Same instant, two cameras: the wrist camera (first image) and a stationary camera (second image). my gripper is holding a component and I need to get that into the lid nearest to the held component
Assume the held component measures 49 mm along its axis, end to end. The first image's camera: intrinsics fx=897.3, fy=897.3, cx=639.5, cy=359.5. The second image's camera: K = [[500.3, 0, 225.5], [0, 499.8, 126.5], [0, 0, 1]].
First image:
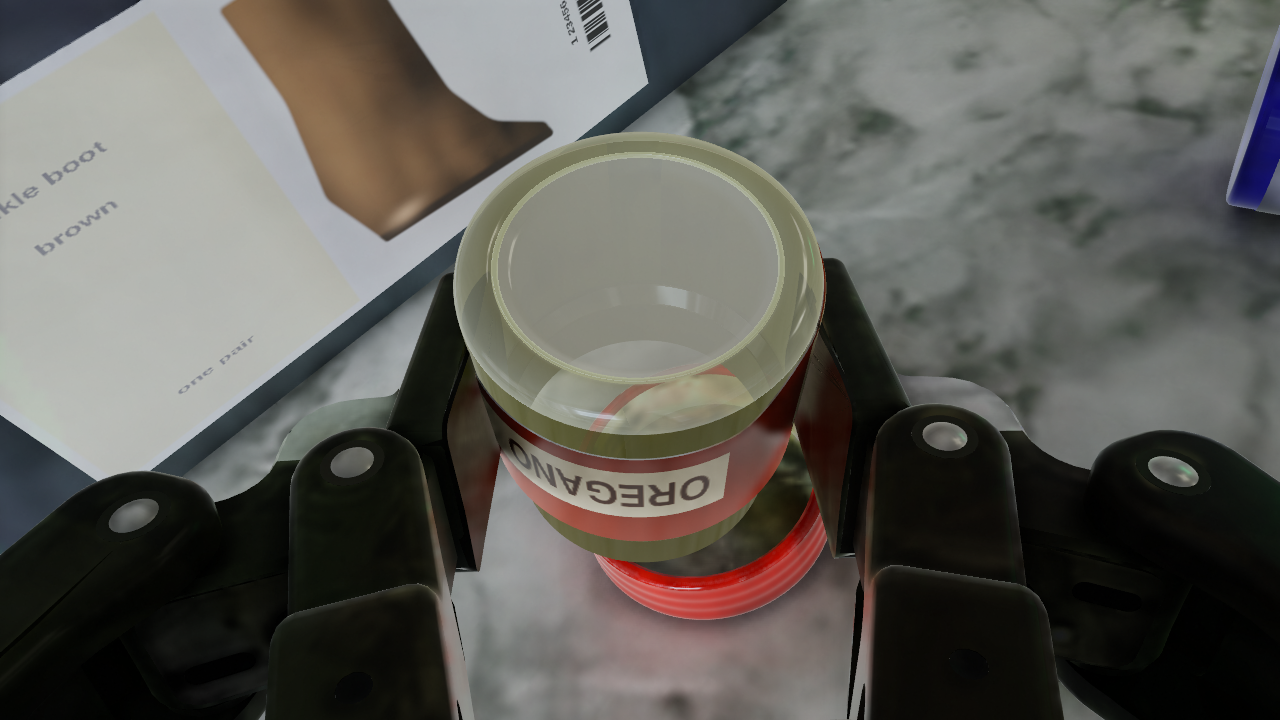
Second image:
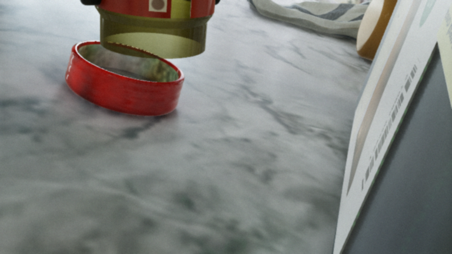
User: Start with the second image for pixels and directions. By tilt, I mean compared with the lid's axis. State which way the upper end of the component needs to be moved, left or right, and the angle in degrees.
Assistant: Right, 12.4 degrees
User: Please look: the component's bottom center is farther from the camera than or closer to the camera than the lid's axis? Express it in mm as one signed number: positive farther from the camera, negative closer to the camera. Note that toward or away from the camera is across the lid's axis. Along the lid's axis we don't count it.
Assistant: +2.8
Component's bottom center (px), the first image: (643, 443)
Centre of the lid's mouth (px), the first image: (696, 464)
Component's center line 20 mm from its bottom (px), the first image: (641, 380)
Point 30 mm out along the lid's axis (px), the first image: (662, 357)
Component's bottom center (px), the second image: (153, 44)
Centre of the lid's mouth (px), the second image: (130, 60)
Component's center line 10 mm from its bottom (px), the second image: (154, 18)
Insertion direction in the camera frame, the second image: [-0.31, 0.88, 0.35]
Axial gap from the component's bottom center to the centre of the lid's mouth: 7.8 mm
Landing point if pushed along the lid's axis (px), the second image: (148, 63)
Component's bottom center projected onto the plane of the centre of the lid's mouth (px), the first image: (653, 467)
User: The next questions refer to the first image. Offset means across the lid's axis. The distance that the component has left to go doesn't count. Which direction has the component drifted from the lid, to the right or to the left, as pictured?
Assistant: It has drifted to the left.
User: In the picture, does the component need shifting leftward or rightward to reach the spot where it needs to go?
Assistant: It needs shifting rightward.
